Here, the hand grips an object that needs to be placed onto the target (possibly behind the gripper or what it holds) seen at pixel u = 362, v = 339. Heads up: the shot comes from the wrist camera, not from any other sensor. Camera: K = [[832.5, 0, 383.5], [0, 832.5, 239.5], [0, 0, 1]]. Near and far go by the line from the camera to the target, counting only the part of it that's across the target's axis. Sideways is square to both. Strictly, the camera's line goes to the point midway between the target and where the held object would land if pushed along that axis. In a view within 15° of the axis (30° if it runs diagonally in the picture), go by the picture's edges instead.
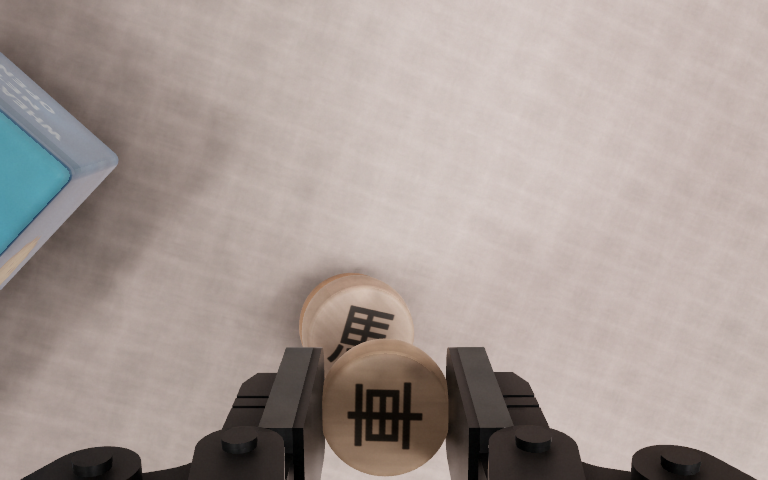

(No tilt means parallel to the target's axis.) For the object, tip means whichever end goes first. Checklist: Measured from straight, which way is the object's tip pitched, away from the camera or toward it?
The tip is pitched 10.3° away from the camera.
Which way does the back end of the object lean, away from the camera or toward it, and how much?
Toward the camera, 10.3 degrees.
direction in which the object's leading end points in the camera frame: [0.00, -0.14, 0.99]
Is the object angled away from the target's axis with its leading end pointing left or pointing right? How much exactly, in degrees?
8.9° right
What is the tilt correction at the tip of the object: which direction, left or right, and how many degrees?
Left, 8.9°
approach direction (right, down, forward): [-0.22, -0.22, 0.95]
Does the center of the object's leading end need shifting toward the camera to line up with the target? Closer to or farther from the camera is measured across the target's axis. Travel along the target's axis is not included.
yes
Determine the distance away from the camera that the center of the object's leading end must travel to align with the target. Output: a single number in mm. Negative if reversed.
-4
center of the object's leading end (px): (385, 397)
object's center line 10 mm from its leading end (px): (385, 414)
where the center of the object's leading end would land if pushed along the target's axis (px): (363, 357)
